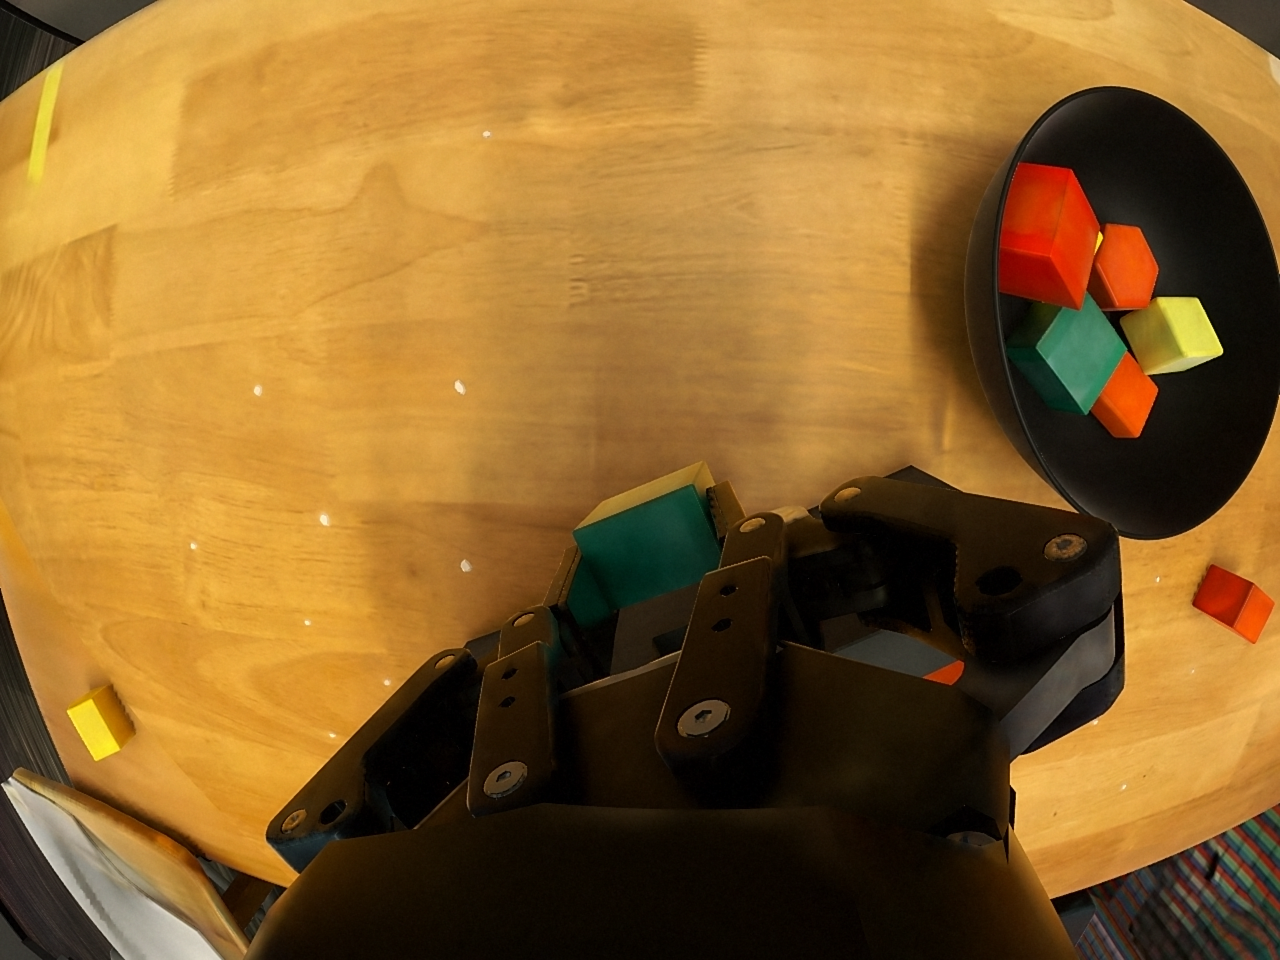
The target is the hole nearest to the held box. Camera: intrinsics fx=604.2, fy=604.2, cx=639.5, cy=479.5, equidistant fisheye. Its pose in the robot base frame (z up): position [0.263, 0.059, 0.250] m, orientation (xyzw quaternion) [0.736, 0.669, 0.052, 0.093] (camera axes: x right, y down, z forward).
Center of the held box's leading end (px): [676, 571]
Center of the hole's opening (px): [707, 641]
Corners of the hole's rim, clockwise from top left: [652, 637], [758, 597], [774, 646], [648, 692]
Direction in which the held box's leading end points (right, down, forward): [0.41, 0.90, 0.12]
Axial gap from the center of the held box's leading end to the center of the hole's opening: 24.2 mm
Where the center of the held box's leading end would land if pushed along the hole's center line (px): [708, 643]
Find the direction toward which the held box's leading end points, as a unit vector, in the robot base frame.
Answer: [0.95, 0.32, 0.05]
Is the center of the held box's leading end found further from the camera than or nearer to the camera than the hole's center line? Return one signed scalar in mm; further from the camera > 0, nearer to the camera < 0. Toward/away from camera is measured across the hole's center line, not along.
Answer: -1.0
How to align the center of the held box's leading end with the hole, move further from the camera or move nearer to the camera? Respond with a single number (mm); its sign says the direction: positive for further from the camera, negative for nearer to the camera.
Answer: 1.0
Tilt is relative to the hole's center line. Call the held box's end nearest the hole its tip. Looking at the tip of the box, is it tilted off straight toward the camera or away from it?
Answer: Toward
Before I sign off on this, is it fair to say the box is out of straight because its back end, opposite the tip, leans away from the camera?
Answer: Yes
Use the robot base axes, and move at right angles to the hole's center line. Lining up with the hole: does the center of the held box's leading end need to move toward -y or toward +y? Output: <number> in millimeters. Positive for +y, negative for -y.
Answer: -0.1
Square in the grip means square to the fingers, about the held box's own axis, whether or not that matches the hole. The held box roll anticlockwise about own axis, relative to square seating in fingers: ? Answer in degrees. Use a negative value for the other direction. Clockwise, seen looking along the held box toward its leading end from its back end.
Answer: -8
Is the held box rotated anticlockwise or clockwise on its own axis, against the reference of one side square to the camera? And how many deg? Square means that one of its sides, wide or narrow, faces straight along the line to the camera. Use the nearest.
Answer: 17° clockwise
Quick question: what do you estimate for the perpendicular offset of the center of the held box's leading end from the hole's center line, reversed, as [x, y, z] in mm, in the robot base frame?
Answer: [0.0, -0.1, -1.0]
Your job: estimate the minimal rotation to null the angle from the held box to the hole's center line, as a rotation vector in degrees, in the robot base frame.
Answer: [-1, 3, -1]
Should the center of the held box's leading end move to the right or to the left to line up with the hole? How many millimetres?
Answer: 0.0 mm
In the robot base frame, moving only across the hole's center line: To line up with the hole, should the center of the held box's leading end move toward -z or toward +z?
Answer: -z
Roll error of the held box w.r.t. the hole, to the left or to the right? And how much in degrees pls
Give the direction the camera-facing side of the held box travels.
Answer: 8° left
